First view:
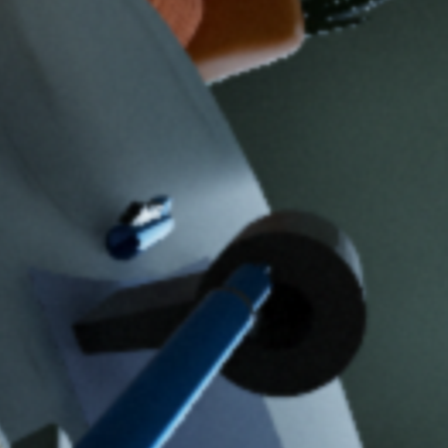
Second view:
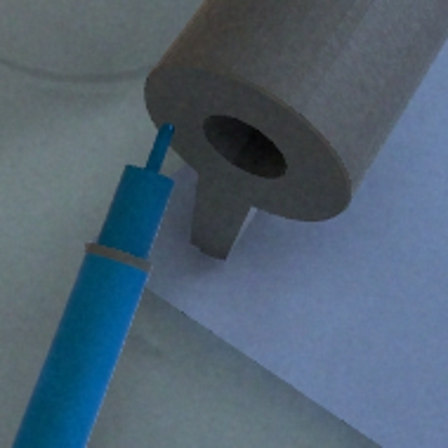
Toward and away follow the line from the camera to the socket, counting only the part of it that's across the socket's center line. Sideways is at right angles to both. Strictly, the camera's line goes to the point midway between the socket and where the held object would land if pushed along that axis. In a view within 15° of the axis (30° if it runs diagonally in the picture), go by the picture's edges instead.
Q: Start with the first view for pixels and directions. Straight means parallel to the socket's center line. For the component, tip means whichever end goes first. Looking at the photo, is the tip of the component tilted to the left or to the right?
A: To the right.
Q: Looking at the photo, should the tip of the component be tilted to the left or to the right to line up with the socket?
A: To the left.
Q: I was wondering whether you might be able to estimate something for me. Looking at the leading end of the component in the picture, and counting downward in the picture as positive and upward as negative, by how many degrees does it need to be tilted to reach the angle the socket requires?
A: +15°
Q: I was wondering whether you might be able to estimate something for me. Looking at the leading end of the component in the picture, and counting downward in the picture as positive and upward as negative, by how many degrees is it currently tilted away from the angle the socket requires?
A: -15°
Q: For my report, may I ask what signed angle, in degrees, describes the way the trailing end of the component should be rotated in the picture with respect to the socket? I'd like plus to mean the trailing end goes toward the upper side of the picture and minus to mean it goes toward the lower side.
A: +15°
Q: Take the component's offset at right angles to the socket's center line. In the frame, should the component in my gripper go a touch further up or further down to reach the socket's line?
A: down
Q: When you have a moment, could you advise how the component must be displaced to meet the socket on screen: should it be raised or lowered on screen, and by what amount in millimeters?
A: Lowered, 12.7 mm
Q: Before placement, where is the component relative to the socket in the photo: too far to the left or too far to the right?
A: It's too far to the left.
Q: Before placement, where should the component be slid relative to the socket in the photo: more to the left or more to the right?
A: It should be slid more to the right.
